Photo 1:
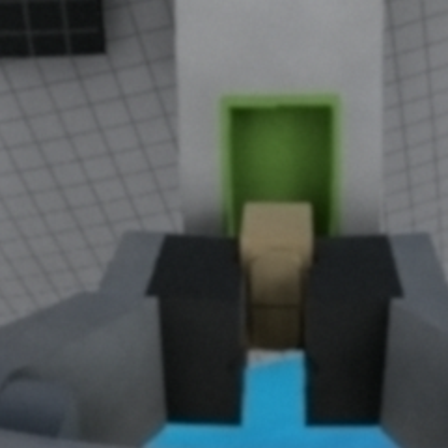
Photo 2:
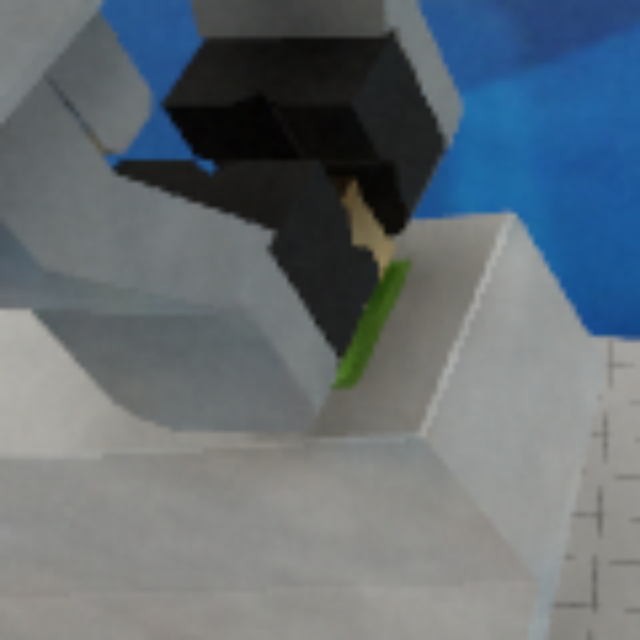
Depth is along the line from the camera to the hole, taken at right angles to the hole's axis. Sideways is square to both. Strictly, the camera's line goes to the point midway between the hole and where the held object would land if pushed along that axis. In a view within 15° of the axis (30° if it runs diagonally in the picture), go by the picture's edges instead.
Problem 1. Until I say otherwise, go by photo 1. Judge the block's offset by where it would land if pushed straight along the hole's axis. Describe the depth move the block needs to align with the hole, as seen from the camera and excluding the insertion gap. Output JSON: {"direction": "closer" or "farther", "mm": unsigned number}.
{"direction": "closer", "mm": 7.7}
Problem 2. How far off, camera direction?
7.7 mm too far from the camera.
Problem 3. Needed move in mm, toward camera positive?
7.7 mm
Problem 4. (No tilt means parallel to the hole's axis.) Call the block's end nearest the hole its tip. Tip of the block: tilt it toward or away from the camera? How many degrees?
Away, 5°
